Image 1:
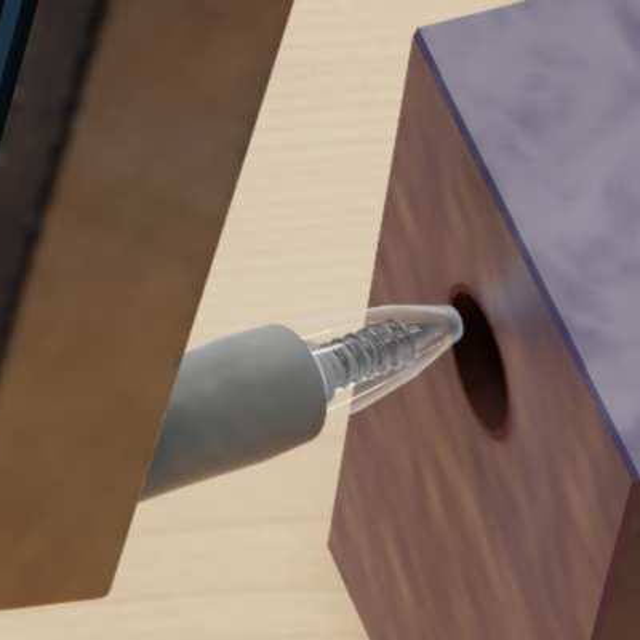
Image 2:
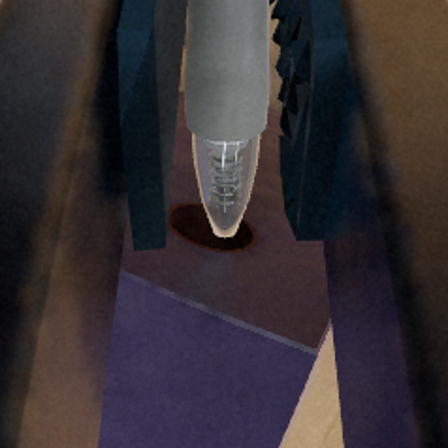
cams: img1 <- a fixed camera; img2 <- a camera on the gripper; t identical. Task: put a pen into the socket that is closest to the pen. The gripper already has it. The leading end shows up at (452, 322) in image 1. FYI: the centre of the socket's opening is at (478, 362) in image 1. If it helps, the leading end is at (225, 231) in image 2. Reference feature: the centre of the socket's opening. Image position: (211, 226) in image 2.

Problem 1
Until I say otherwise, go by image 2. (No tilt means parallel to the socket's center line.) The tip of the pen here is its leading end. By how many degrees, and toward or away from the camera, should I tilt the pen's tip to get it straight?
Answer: 8.0 degrees, toward the camera.
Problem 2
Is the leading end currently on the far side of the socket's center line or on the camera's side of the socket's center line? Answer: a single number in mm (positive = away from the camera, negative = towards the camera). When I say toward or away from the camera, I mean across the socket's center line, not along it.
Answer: -3.7
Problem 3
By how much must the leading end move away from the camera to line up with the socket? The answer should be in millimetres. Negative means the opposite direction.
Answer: +3.7
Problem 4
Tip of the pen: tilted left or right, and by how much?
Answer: Right by 13.4°
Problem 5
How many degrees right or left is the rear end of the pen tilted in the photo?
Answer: 13.4° left.
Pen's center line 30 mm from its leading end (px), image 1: (173, 425)
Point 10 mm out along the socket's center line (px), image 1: (374, 390)
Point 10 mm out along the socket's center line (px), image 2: (228, 168)
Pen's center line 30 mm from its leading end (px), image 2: (226, 38)
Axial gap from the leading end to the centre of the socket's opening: 1.8 mm
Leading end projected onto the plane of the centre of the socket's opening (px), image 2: (221, 241)
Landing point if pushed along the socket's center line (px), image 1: (470, 317)
